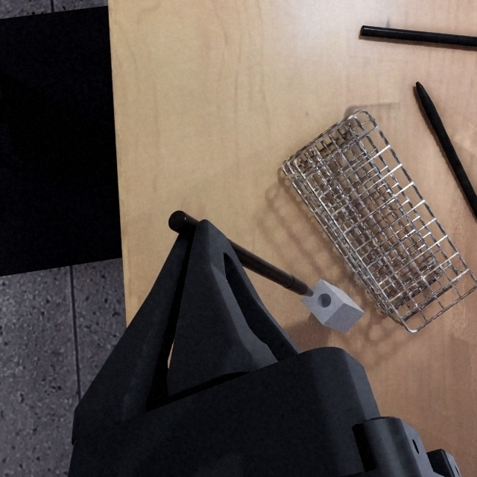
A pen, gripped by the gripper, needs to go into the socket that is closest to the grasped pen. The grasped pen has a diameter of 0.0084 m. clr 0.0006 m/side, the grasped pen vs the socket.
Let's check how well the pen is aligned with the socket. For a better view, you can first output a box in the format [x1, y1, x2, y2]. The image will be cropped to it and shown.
[250, 240, 350, 340]
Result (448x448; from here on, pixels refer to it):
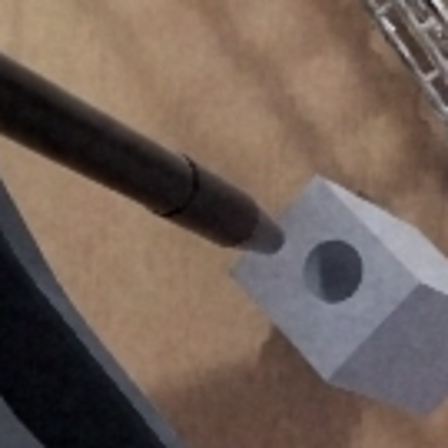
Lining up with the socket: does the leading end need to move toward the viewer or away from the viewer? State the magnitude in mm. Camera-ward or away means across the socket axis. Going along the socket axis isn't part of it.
0.4 mm away
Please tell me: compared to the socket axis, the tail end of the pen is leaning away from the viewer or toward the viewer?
Toward
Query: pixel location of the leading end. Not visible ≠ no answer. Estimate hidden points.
(279, 244)
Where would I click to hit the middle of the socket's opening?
(332, 271)
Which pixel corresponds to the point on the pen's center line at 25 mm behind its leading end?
(215, 208)
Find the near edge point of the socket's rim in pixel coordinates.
(360, 284)
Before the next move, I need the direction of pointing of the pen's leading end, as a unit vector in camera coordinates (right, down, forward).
[0.48, 0.29, 0.83]
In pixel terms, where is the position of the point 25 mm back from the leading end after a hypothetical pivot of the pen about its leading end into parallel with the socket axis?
(201, 208)
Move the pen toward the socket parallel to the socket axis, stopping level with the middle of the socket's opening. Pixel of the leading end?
(335, 270)
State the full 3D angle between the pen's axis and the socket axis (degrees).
5
